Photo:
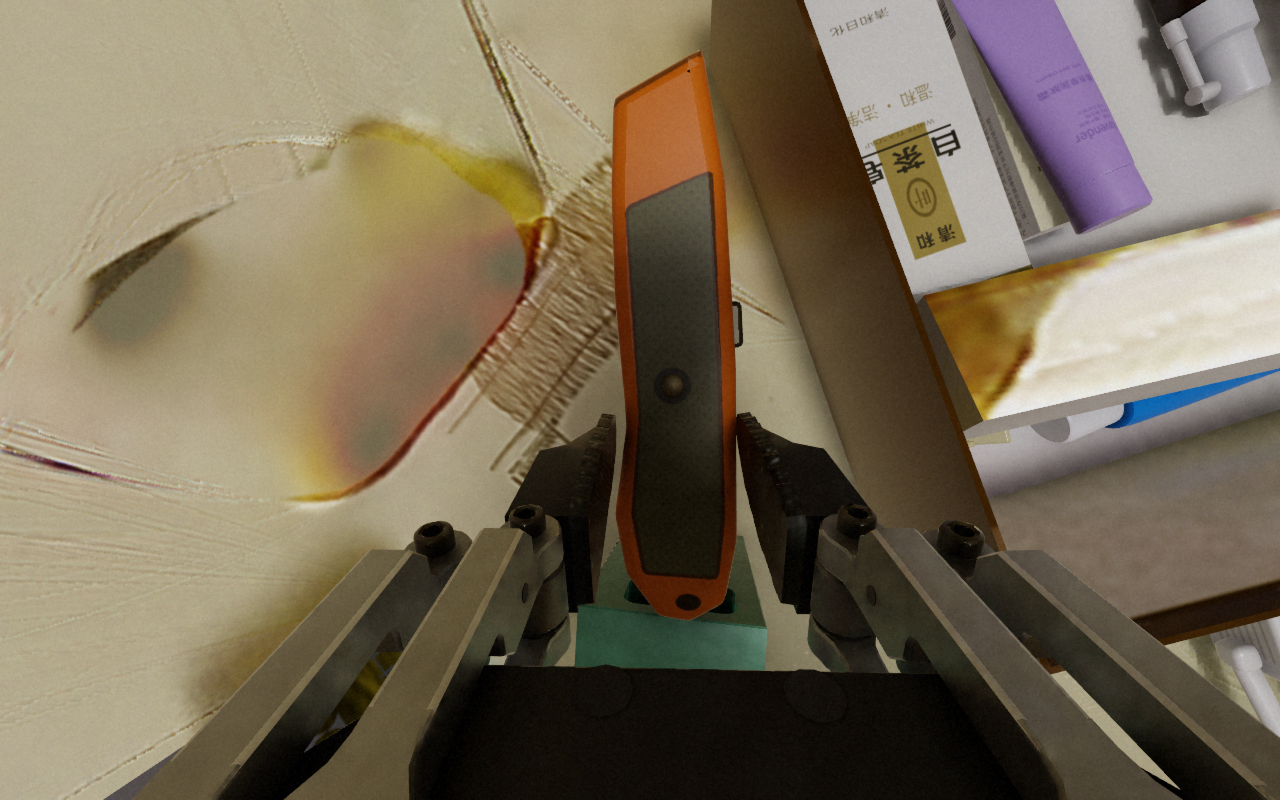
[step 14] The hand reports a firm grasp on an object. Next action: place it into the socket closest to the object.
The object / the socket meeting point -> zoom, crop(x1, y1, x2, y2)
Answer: crop(330, 210, 920, 800)
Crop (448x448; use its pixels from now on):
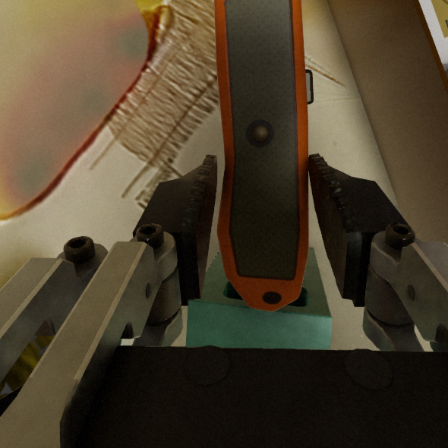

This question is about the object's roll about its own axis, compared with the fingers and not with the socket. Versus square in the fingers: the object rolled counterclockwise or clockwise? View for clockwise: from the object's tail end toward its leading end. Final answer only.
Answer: clockwise

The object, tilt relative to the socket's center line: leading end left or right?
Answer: right

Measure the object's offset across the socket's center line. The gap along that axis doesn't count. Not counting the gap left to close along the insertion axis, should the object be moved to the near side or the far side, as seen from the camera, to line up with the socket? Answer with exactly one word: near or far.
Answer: far

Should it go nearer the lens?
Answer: No

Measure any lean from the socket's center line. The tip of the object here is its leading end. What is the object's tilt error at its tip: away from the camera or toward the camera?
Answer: The tip is off by 10.9° away from the camera.

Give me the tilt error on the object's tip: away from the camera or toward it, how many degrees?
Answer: Away from the camera, 10.9°

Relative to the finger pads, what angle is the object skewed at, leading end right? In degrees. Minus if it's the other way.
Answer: 1.9

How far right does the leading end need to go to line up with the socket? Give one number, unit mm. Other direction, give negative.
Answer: -0.7
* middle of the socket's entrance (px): (266, 291)
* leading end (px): (267, 302)
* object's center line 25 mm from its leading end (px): (264, 244)
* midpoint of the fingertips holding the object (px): (261, 167)
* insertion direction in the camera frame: [-0.06, 1.00, 0.02]
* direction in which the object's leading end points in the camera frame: [0.05, 0.98, 0.20]
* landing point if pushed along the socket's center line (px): (266, 312)
